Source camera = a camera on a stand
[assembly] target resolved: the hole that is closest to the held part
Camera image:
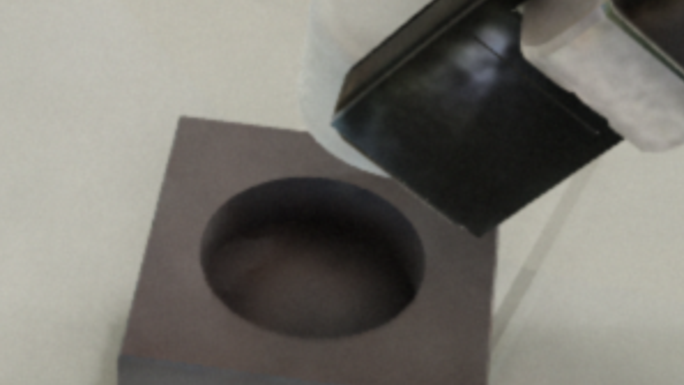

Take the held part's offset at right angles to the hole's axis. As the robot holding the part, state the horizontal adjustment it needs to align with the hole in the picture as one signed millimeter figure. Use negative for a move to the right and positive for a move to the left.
+9 mm

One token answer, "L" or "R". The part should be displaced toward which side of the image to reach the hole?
L

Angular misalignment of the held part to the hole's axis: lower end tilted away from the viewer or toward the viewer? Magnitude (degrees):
1° toward

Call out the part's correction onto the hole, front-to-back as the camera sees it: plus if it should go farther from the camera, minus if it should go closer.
-6 mm

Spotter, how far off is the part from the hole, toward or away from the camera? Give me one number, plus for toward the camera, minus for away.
-6 mm
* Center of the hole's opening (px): [312, 254]
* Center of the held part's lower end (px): [410, 104]
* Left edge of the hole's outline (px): [200, 240]
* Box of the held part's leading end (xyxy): [295, 33, 525, 182]
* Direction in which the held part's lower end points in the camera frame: [-0.03, 0.65, 0.76]
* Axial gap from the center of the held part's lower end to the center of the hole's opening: 20 mm
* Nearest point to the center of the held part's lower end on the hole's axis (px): [326, 128]
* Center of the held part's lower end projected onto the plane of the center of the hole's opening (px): [390, 231]
